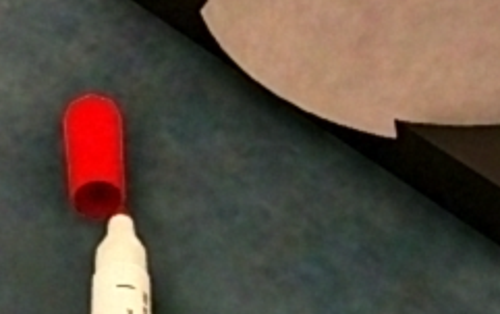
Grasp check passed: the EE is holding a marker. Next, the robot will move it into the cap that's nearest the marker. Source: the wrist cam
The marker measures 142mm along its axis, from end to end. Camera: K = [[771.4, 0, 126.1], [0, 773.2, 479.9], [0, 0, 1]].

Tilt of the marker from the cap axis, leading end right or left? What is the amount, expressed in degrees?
right, 3°
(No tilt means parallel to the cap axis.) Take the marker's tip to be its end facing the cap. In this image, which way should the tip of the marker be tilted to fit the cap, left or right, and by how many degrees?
Left, 3 degrees
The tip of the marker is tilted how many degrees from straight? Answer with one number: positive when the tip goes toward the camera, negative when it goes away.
-4°
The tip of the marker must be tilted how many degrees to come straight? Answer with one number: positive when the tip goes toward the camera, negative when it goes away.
+4°
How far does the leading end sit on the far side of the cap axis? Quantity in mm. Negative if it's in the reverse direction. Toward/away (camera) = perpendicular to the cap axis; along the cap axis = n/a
-8
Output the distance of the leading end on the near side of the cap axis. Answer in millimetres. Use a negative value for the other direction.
+8
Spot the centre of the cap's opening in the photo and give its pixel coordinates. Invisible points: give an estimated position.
(98, 199)
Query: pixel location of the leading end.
(120, 208)
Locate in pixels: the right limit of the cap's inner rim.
(121, 197)
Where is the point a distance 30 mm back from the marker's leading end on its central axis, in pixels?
(121, 293)
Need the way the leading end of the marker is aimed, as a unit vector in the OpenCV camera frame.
[-0.01, -0.88, 0.47]
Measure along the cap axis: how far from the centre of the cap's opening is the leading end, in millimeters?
11 mm
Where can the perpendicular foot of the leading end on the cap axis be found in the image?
(100, 229)
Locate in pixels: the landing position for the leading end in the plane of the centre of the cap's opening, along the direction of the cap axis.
(118, 177)
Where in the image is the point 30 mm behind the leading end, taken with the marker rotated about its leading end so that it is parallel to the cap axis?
(128, 298)
